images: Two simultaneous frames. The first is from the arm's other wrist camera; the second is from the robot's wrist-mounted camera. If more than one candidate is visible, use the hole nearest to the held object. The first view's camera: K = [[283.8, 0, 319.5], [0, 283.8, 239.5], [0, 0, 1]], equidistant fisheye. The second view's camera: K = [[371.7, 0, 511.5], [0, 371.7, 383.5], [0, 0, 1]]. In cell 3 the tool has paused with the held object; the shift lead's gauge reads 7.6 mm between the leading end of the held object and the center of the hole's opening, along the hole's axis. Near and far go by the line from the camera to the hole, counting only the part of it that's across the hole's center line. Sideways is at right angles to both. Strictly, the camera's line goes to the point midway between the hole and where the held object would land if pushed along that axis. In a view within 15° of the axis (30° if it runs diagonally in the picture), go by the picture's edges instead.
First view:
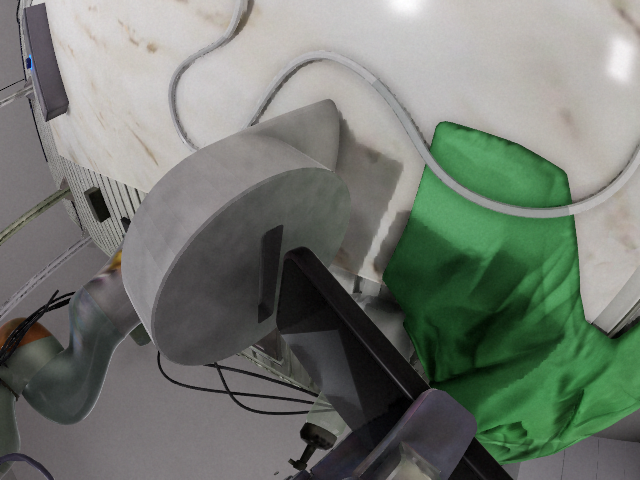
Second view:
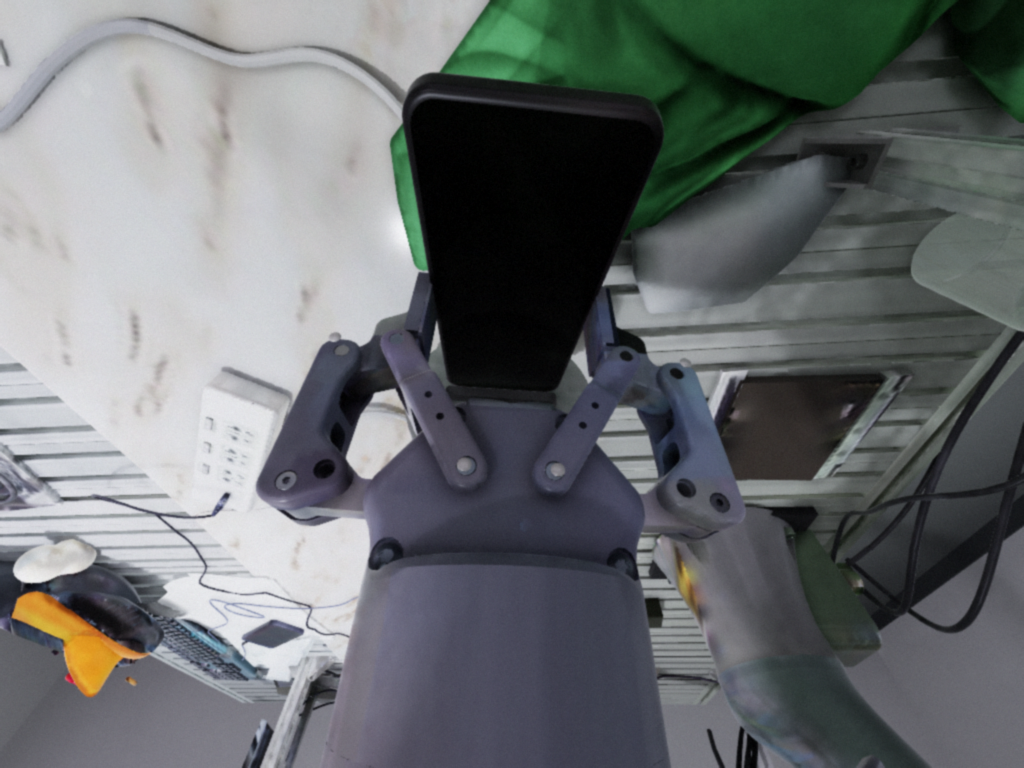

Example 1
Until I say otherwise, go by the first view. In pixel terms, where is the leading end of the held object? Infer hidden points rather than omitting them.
(284, 288)
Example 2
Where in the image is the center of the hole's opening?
(268, 283)
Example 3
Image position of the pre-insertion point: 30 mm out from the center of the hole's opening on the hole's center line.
(309, 323)
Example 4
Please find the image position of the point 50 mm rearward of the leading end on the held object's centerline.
(344, 368)
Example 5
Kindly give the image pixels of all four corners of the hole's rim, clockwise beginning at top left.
(261, 234), (284, 222), (273, 314), (257, 324)
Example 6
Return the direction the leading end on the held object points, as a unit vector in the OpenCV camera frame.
[-0.58, -0.65, 0.49]
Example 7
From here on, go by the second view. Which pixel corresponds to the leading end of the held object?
(502, 384)
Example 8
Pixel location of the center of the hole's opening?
(501, 396)
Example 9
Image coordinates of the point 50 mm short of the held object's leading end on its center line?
(507, 344)
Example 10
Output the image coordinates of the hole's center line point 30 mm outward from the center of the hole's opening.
(503, 368)
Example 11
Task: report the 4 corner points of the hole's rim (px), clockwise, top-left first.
(446, 385), (556, 393), (556, 407), (444, 400)
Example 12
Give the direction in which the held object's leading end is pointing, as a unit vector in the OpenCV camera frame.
[-0.08, 0.44, 0.89]
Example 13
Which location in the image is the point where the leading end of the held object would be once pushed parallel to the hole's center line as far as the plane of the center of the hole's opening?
(501, 391)
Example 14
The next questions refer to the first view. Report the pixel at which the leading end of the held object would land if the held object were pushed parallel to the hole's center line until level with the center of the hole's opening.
(274, 279)
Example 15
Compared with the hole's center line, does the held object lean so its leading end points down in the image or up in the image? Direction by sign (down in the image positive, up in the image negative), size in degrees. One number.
-9
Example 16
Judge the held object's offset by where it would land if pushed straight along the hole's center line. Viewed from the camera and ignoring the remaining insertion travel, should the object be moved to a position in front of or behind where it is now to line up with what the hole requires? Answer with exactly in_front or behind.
in_front
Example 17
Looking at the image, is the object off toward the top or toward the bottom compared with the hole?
It's off toward the top of the image.
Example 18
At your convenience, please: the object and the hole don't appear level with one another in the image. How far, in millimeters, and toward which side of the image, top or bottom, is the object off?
Toward the top, 3.9 mm
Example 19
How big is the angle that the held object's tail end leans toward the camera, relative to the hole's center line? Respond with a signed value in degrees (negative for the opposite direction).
4
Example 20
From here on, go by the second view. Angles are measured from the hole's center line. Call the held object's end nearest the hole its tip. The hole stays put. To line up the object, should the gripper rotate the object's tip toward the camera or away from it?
Rotate the tip 10° toward the camera.
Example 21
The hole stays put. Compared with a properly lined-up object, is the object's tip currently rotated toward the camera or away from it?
The tip is rotated 10° away from the camera.
